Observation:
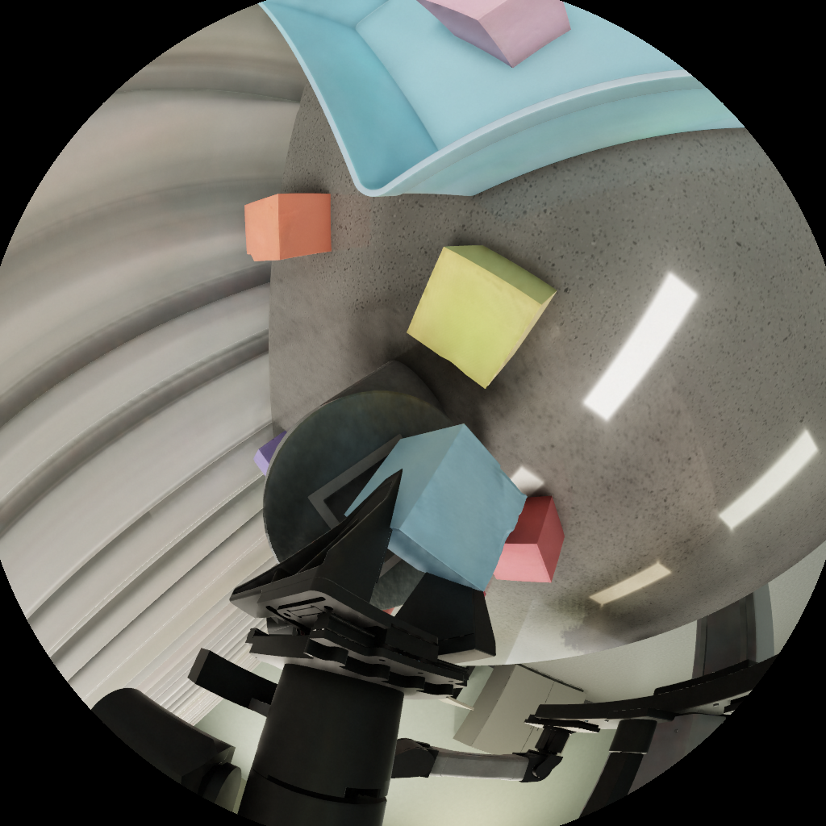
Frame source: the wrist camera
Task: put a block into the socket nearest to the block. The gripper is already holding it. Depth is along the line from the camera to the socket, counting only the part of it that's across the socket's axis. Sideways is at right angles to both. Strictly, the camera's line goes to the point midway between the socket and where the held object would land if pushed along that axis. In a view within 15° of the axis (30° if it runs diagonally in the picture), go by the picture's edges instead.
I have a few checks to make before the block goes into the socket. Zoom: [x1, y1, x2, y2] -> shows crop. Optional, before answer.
[300, 390, 550, 640]
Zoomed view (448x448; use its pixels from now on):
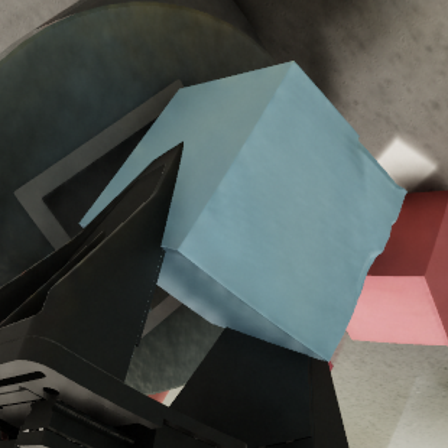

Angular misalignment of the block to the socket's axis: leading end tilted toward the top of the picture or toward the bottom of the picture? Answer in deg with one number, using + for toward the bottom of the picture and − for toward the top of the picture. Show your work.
Leading end at [193, 209]
50 mm back along its center line: [291, 217]
If it were straight, that would be at [275, 249]
The difference has a component of 36.7 px toward the top of the picture
At about 3.55 px/mm, that's 36.7 / 3.55 = 10.3 mm
Its rear end leans asin(10.3 / 50) = 12° that way, so its leading end points toward the bottom of the picture
Answer: 12

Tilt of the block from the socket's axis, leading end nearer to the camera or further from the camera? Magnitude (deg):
0 deg

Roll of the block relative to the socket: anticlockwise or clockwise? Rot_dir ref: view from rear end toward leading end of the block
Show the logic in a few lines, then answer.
Across its leading end, its midline runs from [148, 278] to [234, 144]
Matched to the socket, that would run from [134, 265] to [245, 158]
So it's rolled about 14° anticlockwise
Answer: anticlockwise

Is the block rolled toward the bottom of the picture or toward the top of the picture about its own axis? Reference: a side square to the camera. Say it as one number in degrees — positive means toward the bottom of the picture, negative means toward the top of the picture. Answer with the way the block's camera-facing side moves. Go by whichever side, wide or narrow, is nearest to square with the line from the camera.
-31

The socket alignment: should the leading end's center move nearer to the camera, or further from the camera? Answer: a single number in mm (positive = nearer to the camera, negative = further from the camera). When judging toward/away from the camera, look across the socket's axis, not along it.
2.4

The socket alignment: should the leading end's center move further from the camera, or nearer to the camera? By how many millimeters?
2.4 mm nearer
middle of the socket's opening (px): [154, 217]
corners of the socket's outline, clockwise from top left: [41, 198], [173, 103], [249, 229], [136, 322]
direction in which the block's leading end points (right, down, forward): [-0.56, 0.20, 0.80]
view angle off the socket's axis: 27 deg
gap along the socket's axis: 18.2 mm
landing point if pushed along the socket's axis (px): [172, 197]
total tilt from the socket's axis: 12 deg
